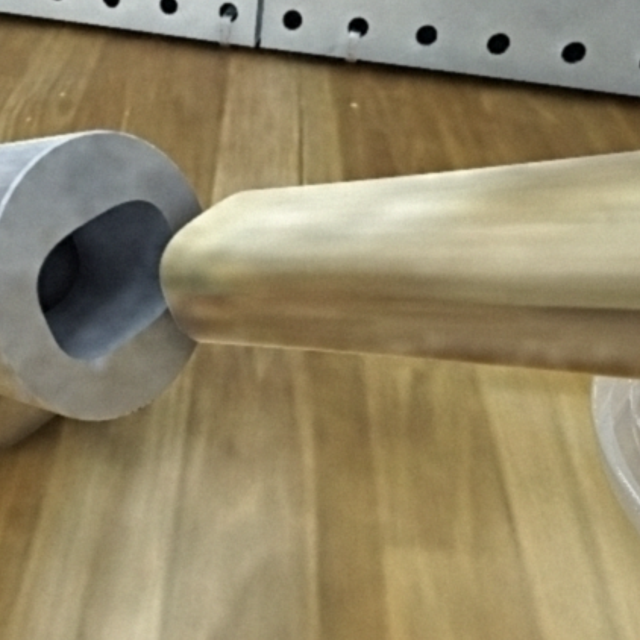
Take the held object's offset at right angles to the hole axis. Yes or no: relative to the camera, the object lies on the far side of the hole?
Yes

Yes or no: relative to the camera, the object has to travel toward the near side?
Yes

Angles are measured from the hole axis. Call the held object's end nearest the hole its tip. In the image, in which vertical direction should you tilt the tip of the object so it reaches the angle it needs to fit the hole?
Up

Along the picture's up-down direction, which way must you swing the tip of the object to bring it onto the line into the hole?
Upward

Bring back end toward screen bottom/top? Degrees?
Toward screen bottom, 2.6°

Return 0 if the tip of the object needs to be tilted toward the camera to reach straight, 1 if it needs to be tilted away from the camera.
0

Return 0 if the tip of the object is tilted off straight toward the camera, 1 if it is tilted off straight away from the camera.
1

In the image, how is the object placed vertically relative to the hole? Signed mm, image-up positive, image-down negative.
+3.4 mm

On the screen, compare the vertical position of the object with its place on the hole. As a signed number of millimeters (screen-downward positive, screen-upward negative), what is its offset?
-3.4 mm

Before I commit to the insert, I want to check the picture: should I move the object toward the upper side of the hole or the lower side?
Move it toward the lower side in the picture.
